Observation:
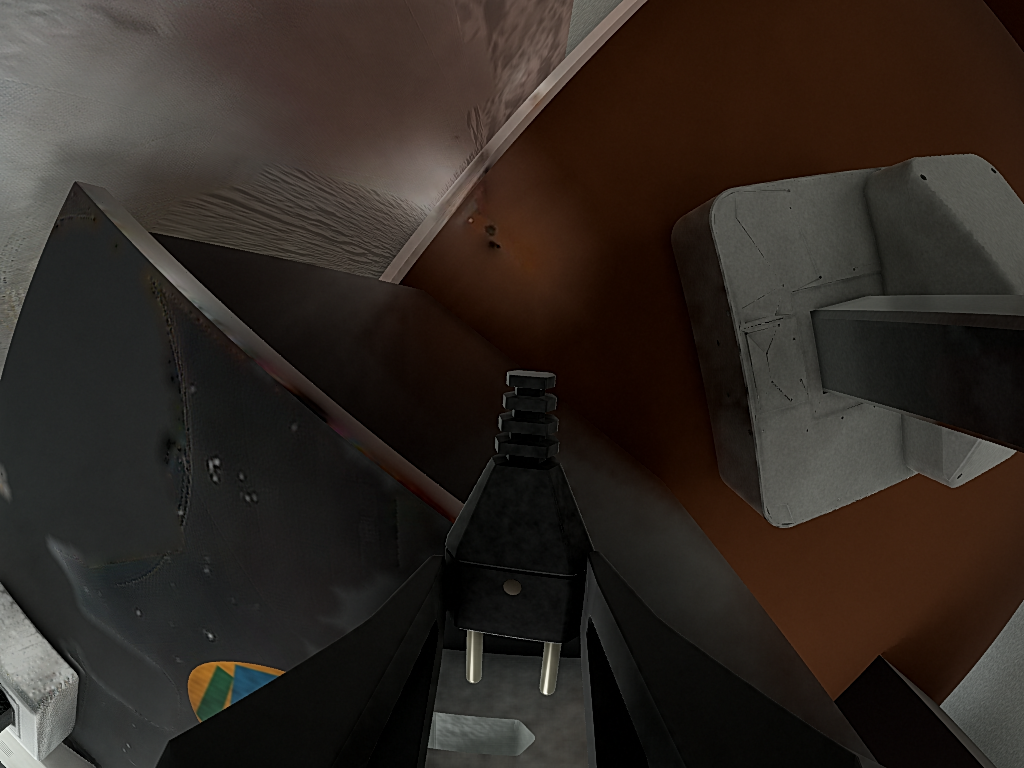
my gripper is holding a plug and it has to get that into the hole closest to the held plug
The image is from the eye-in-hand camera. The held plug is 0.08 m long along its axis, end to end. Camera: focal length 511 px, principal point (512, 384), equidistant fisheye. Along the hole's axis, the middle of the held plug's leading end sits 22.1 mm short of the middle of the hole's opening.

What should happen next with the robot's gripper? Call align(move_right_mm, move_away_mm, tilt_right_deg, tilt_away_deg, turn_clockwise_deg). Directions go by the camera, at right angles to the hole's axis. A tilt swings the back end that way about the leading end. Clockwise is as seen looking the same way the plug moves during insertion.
align(-8.9, 2.5, 1, 0, 0)
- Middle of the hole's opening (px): (473, 734)
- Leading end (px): (509, 687)
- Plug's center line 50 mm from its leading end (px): (522, 513)
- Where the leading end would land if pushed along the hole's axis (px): (504, 742)
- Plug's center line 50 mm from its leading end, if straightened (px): (525, 513)
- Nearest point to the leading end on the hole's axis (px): (475, 679)
